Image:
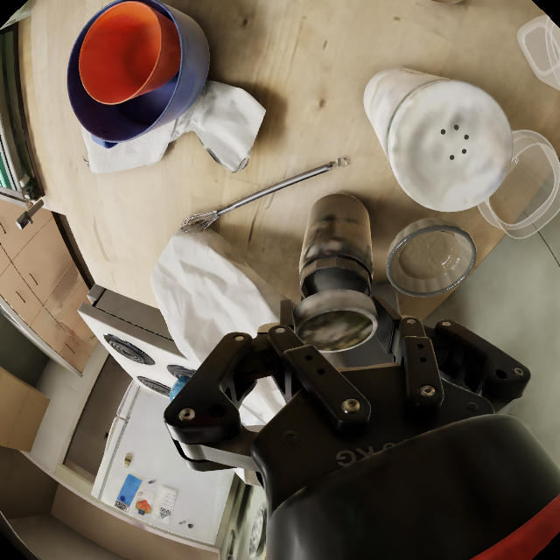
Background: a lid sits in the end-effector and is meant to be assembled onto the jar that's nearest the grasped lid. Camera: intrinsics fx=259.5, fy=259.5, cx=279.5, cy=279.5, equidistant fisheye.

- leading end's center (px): [333, 316]
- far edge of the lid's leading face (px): [331, 338]
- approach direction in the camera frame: [0.20, -0.73, 0.65]
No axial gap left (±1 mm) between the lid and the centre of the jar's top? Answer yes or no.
no
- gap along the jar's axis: 19.4 mm
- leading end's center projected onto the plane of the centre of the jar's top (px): [335, 293]
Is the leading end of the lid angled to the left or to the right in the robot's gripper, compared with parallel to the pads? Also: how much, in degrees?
right, 1 degree
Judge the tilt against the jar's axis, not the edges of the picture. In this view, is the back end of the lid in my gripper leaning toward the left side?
No
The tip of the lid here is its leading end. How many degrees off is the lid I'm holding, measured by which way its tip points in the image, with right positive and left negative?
-11°
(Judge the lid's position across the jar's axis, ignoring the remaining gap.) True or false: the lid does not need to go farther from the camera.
True
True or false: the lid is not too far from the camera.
False
